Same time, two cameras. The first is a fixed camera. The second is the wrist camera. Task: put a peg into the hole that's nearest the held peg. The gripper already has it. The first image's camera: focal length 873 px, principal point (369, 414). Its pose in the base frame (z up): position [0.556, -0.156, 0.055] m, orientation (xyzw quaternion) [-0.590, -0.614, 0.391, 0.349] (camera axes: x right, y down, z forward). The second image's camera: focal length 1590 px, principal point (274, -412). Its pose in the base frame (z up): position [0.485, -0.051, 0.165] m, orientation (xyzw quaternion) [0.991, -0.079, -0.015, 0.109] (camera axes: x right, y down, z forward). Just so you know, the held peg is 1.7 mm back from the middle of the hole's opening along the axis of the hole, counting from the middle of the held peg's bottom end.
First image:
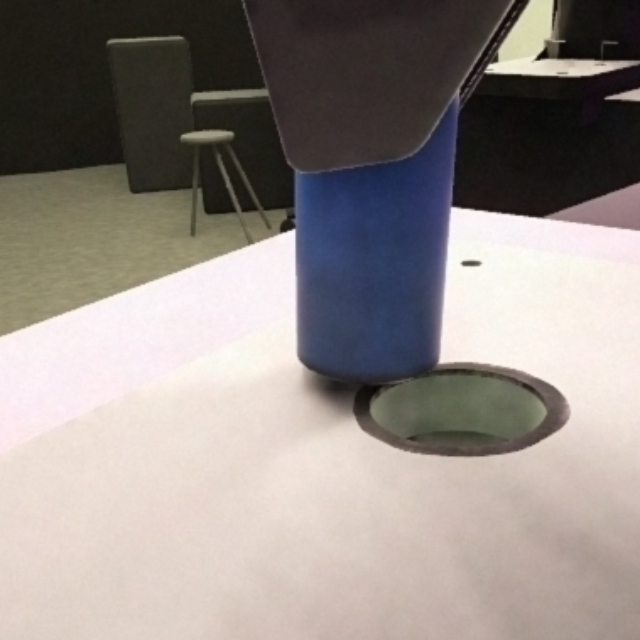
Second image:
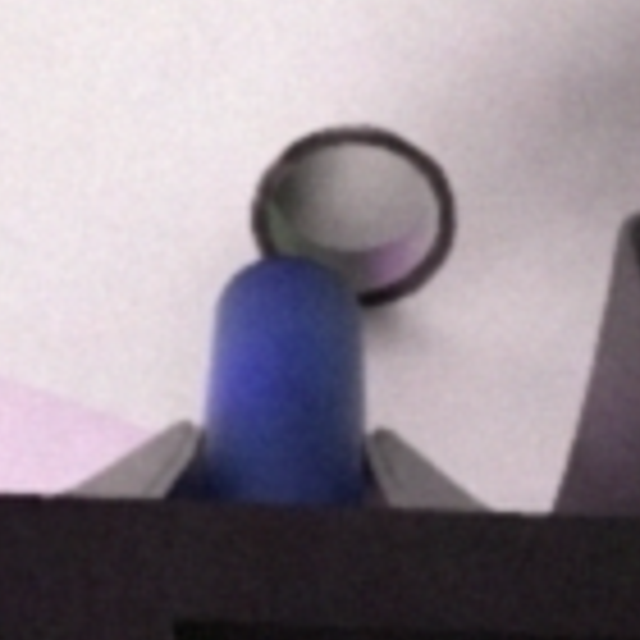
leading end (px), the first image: (368, 356)
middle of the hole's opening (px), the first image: (457, 404)
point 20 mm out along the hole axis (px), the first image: (460, 211)
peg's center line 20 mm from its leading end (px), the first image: (374, 174)
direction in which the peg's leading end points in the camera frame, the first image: [-0.03, 0.89, 0.45]
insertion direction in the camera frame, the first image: [0.03, 0.89, 0.45]
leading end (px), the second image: (288, 321)
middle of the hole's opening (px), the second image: (353, 220)
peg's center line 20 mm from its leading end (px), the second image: (283, 451)
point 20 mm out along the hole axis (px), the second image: (361, 349)
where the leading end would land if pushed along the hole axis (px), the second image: (288, 310)
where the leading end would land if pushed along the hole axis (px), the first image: (368, 371)

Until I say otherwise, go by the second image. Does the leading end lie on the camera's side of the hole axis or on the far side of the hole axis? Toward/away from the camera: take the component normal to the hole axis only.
far side

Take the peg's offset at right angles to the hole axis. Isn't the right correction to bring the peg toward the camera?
Yes

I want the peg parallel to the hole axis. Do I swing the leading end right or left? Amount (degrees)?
left, 1°

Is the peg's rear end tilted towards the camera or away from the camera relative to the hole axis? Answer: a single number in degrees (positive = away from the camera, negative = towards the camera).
-4

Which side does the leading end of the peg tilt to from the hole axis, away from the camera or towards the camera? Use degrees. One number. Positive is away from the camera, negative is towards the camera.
4

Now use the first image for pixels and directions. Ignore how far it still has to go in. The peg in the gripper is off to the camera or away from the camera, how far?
Away from the camera, 8.8 mm.

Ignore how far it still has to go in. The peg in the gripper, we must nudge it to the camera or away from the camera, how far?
To the camera, 8.8 mm.
